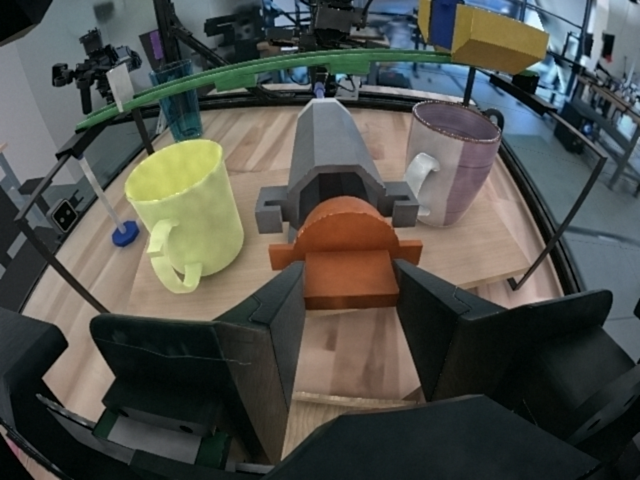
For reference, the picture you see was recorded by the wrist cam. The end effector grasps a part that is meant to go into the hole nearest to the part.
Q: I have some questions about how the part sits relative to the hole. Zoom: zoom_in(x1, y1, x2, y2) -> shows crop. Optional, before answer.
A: zoom_in(230, 150, 430, 350)
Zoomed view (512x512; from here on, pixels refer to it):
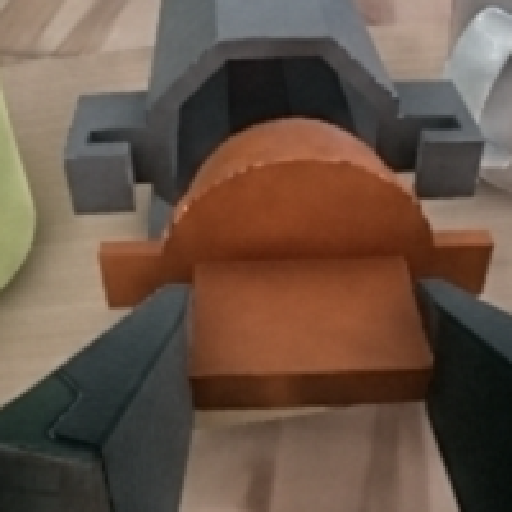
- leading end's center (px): (290, 201)
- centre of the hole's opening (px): (274, 150)
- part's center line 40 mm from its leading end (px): (308, 359)
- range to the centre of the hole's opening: 13.9 cm
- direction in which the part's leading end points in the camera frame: [0.00, -0.60, 0.80]
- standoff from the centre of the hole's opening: 9.5 mm
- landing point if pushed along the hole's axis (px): (285, 172)
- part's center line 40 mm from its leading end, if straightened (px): (314, 369)
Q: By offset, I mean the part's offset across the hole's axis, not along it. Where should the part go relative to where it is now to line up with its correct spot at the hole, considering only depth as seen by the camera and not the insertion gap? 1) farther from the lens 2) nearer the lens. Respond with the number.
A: 2
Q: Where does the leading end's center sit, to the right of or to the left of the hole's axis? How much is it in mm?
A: right, 1.6 mm
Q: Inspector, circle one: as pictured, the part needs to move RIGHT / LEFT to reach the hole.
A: Left
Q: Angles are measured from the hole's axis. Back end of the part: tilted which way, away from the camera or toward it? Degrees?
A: Toward the camera, 3°
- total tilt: 4 degrees
